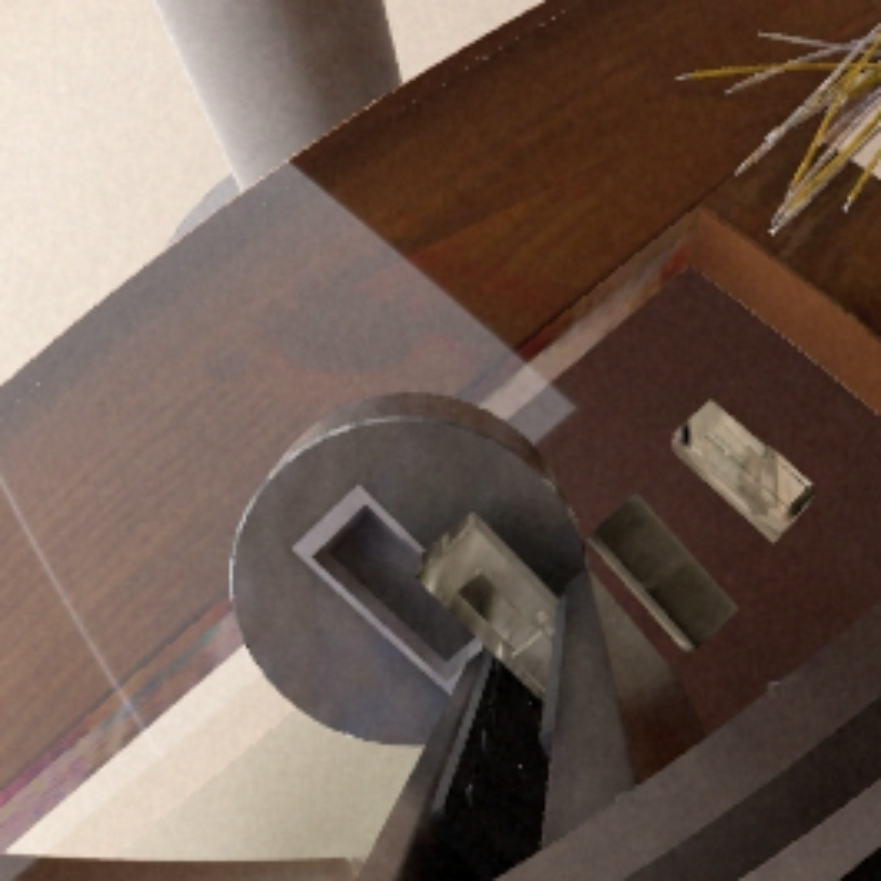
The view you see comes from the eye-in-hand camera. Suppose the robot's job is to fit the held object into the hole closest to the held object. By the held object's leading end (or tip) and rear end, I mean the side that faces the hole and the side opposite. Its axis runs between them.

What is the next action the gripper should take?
Shift the held object 15 mm left. Then slide it straight in.

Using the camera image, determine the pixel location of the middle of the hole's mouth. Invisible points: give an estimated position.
[408, 597]

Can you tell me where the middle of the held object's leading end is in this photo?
[509, 598]

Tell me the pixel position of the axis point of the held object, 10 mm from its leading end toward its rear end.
[513, 629]

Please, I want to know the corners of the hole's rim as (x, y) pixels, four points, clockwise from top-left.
[310, 556], [366, 504], [502, 635], [446, 682]

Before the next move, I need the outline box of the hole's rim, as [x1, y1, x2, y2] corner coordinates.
[310, 504, 502, 682]

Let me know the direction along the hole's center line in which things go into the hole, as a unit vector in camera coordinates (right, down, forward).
[-0.01, -0.27, 0.96]

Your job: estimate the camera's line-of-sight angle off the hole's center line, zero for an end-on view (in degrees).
24

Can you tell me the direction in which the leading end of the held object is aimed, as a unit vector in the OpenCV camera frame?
[0.00, -0.28, 0.96]

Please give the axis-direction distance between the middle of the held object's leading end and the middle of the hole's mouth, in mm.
2

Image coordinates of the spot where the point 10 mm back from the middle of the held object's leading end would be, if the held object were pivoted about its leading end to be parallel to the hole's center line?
[514, 628]

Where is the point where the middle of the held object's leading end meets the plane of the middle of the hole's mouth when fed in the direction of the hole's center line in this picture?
[508, 592]
